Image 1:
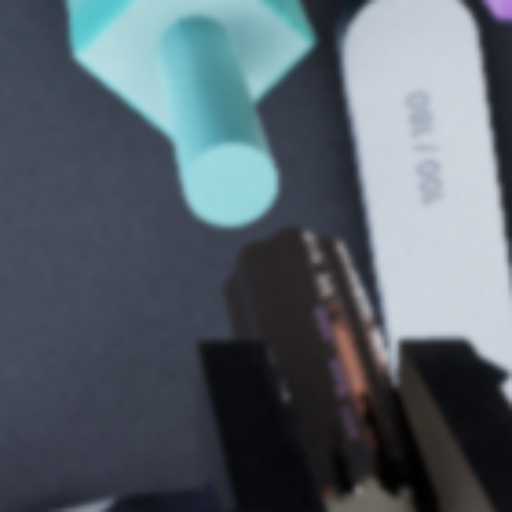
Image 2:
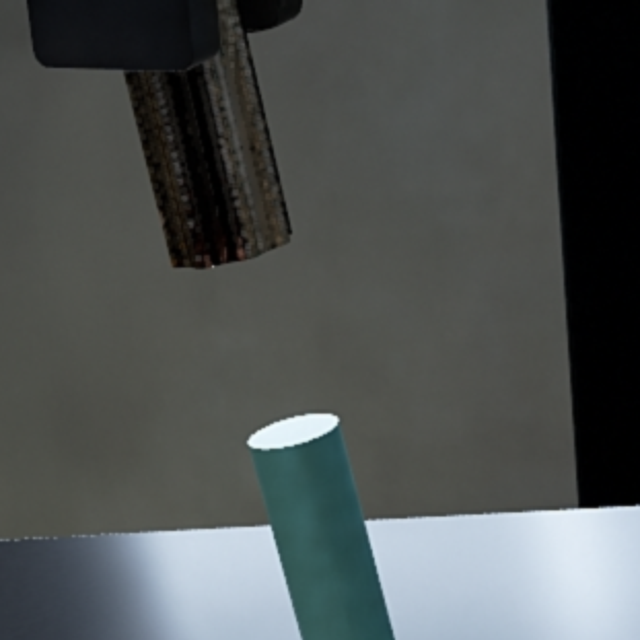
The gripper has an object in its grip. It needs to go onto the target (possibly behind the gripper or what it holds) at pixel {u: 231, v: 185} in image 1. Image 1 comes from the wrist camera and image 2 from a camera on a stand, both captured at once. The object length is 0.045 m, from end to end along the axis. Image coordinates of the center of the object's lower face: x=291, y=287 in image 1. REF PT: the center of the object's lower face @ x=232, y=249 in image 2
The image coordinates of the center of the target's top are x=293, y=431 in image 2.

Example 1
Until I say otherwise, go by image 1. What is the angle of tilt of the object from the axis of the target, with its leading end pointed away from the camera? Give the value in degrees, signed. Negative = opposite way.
+2
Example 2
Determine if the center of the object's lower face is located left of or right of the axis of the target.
Right
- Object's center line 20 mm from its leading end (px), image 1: x=322, y=389
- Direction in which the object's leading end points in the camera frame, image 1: [0.00, -0.33, 0.94]
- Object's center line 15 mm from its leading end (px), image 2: x=203, y=127
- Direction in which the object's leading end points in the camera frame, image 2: [0.22, 0.91, 0.36]
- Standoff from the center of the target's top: 25 mm
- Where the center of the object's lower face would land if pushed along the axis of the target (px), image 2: x=283, y=441
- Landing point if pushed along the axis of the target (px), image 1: x=259, y=180
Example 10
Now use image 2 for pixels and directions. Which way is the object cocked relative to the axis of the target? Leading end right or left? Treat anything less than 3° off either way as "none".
none
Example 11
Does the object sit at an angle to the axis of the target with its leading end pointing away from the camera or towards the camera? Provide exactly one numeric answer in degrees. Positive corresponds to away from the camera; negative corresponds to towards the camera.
0
